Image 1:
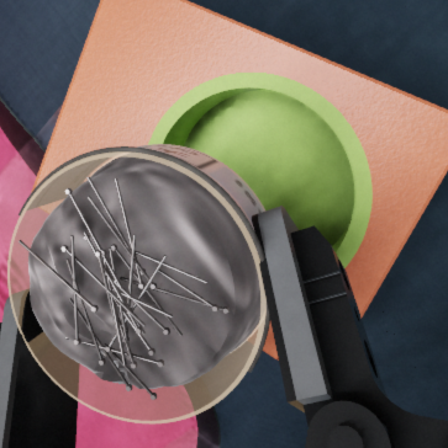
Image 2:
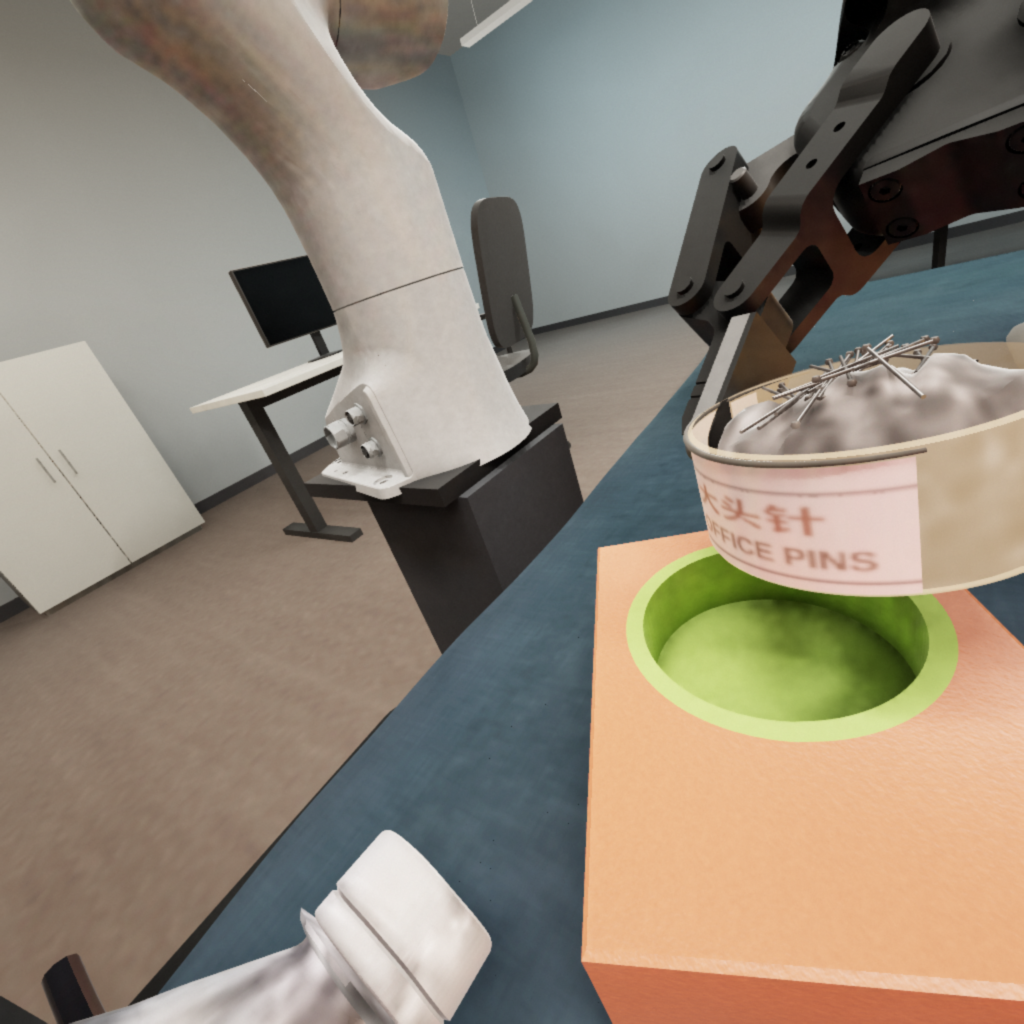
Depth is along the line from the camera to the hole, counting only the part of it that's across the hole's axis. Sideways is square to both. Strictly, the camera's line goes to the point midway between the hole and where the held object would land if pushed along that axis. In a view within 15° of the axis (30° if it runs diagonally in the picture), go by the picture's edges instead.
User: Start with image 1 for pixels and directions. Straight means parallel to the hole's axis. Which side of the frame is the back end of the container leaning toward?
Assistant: Right
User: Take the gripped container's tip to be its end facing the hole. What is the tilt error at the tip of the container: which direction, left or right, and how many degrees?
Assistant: Left, 6°
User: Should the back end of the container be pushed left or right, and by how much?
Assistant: Left, 6°
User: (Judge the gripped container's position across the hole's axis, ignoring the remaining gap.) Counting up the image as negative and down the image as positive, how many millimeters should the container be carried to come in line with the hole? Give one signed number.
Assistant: -13.4 mm
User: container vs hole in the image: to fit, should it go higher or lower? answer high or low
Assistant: high
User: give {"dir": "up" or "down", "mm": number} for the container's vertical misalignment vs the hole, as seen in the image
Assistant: {"dir": "down", "mm": 13.4}
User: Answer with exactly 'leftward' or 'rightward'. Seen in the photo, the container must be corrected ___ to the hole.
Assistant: rightward
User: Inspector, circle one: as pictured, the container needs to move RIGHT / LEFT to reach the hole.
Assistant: Right
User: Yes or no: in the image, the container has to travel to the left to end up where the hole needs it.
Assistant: No
